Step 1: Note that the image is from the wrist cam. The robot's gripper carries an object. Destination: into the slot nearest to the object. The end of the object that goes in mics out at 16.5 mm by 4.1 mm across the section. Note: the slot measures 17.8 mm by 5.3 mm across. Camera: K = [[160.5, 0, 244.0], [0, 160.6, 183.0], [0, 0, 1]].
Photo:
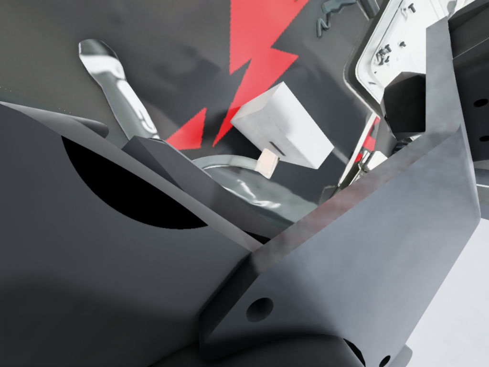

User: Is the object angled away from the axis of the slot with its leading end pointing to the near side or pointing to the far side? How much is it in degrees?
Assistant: 0°
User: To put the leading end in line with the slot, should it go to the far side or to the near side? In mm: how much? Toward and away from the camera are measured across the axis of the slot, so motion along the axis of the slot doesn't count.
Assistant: Can't tell exactly from this view: probably between 8 mm to the near side and 4 mm to the far side. A closer look or another angle would help.
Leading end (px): (274,153)
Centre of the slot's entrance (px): (277,149)
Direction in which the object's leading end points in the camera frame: [0.61, -0.79, -0.01]
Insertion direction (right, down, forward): [0.61, -0.80, -0.01]
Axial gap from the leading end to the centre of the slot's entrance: 4 mm
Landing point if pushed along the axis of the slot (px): (277,149)
